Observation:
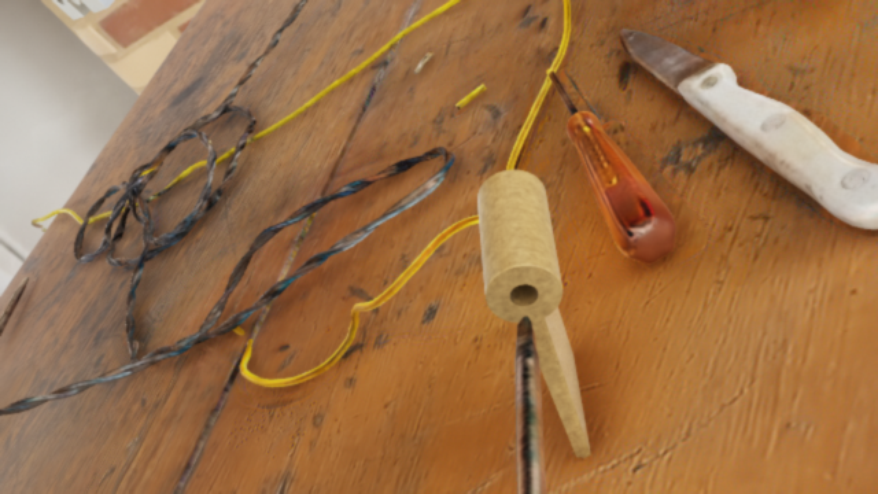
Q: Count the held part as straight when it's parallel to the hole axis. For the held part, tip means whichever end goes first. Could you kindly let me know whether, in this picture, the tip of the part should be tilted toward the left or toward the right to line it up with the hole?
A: The tip should be tilted toward the left.

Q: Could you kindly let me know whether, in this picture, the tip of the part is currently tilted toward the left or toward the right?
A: The tip is tilted toward the right.

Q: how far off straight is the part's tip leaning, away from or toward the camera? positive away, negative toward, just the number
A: +10°

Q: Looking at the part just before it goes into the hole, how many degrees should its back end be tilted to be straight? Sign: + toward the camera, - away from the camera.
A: -10°
